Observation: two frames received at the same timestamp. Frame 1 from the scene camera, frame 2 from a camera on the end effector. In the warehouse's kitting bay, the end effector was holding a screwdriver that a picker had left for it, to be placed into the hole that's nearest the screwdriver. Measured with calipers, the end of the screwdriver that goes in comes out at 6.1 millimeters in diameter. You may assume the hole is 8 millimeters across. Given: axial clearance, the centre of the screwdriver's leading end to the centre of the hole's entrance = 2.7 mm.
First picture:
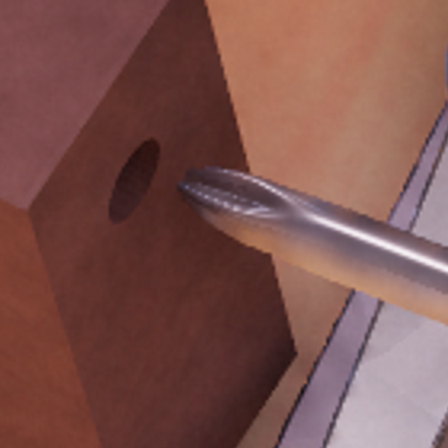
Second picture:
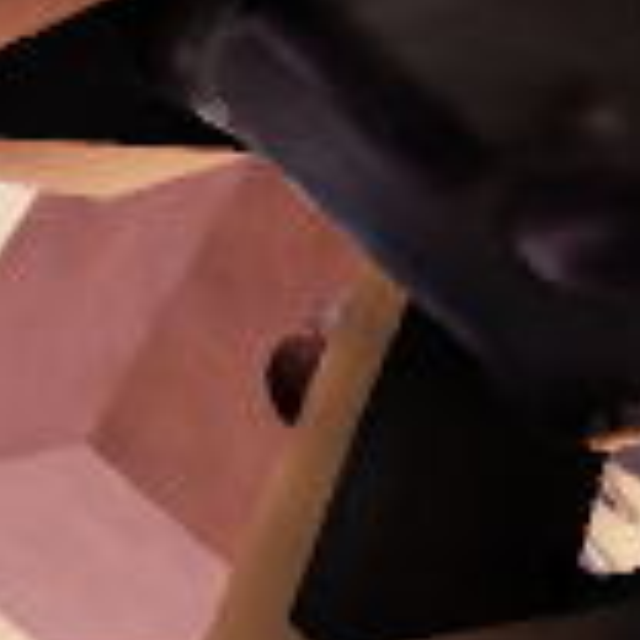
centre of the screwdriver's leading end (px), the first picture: (185, 183)
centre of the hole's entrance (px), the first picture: (134, 181)
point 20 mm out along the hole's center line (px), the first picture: (335, 282)
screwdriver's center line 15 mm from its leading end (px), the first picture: (331, 242)
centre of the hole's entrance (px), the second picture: (306, 384)
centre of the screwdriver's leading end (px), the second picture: (319, 321)
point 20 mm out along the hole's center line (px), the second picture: (486, 346)
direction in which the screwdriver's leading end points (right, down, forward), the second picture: [-0.65, 0.10, 0.75]
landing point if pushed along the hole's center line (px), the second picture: (297, 326)
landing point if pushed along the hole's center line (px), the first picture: (158, 170)
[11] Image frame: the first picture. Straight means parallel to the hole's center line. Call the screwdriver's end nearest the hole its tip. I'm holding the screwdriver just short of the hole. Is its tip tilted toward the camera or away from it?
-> Away from the camera.
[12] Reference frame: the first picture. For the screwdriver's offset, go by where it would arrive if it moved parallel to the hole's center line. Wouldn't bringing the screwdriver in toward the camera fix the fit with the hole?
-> Yes
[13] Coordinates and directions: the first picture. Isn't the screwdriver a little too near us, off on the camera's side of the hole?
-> No
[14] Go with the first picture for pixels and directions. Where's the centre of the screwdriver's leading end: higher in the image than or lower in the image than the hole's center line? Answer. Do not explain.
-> higher
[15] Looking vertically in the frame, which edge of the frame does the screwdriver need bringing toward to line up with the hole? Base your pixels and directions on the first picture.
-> The bottom edge
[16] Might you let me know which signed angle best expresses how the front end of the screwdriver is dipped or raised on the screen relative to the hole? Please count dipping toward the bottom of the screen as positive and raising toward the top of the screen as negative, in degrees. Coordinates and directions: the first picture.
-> +4°
